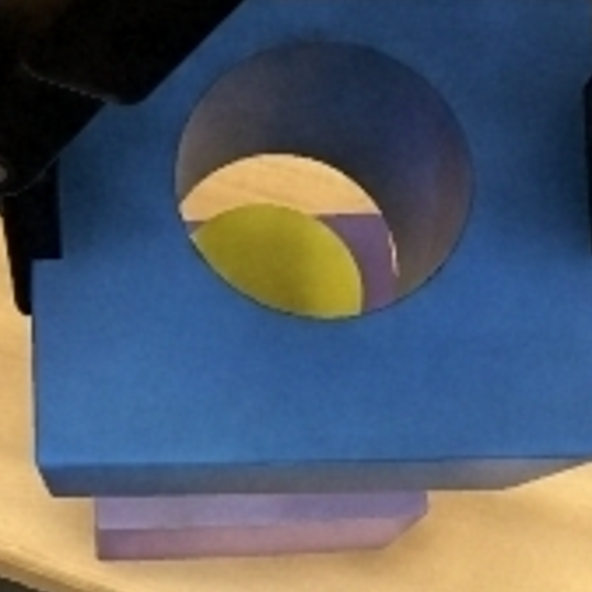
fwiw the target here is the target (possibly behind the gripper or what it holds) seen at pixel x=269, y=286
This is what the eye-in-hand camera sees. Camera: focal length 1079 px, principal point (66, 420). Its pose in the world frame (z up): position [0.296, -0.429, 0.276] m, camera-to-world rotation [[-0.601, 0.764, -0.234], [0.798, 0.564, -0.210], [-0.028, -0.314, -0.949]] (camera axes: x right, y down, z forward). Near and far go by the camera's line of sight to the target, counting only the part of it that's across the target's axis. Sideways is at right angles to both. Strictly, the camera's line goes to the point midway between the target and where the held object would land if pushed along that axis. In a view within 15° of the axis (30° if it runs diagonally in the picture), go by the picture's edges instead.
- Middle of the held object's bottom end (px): (275, 263)
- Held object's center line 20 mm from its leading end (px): (297, 222)
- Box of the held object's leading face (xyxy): [43, 42, 528, 498]
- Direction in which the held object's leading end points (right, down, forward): [0.03, 0.16, 0.99]
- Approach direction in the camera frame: [0.03, 0.31, 0.95]
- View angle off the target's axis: 27°
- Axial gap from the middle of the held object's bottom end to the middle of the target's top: 39.1 mm
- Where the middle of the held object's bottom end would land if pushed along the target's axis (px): (245, 352)
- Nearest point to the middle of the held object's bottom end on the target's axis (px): (304, 185)

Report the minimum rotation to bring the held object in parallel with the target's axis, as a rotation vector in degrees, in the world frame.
[5, -7, 0]

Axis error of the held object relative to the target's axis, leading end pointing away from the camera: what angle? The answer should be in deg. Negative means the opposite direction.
9

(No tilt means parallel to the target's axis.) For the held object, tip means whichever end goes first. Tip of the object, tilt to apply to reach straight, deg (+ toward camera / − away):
9°

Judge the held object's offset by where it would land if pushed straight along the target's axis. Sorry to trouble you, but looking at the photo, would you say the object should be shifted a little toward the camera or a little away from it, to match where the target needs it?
away

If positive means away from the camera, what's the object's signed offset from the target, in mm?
-15.5 mm

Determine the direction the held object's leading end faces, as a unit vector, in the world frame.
[-0.13, -0.09, -0.99]

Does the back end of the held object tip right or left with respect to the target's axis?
Right

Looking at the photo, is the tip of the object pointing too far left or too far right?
It's pointing too far left.
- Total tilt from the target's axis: 9°
